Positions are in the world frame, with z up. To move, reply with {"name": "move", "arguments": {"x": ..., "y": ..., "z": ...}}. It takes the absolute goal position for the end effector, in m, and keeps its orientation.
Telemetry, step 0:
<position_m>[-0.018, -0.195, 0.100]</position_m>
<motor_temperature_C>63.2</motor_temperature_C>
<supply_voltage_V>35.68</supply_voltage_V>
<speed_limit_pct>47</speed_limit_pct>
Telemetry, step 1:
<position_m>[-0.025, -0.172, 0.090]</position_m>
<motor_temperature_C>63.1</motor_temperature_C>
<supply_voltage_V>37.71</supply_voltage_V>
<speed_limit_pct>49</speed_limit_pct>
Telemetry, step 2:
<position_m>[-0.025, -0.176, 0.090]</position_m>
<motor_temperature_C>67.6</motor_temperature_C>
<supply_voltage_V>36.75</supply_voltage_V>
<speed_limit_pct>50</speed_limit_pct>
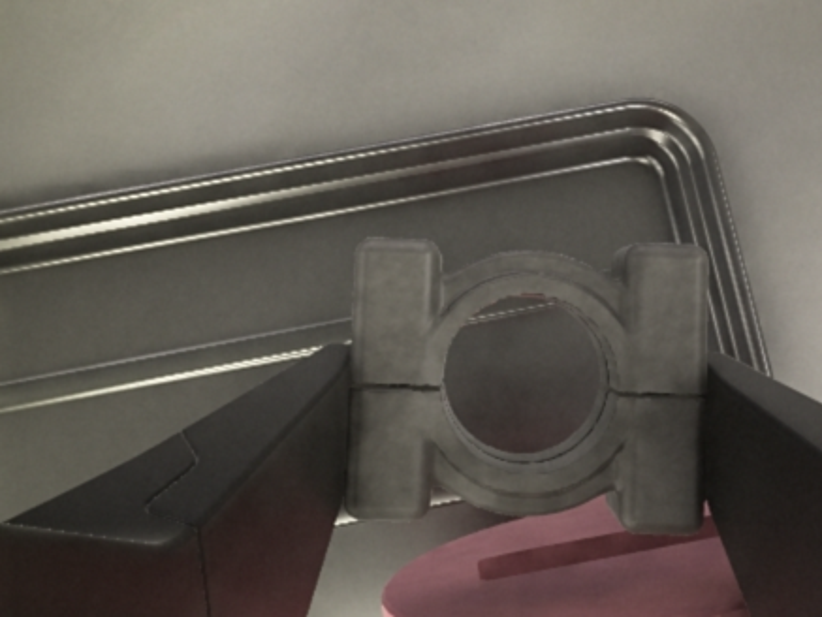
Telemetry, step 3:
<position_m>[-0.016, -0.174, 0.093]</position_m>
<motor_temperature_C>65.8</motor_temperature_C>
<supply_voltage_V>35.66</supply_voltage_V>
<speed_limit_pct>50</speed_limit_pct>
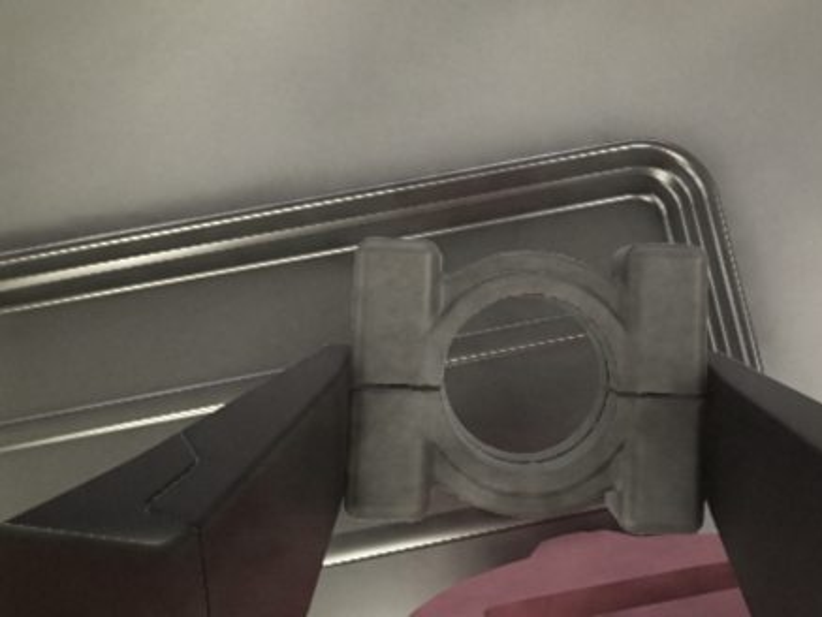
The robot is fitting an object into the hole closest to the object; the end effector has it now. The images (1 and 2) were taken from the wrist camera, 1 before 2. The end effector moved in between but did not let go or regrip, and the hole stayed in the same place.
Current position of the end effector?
[-0.016, -0.174, 0.093]
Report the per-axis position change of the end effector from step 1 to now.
[0.009, -0.002, 0.003]
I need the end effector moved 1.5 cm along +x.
{"name": "move", "arguments": {"x": -0.001, "y": -0.174, "z": 0.093}}
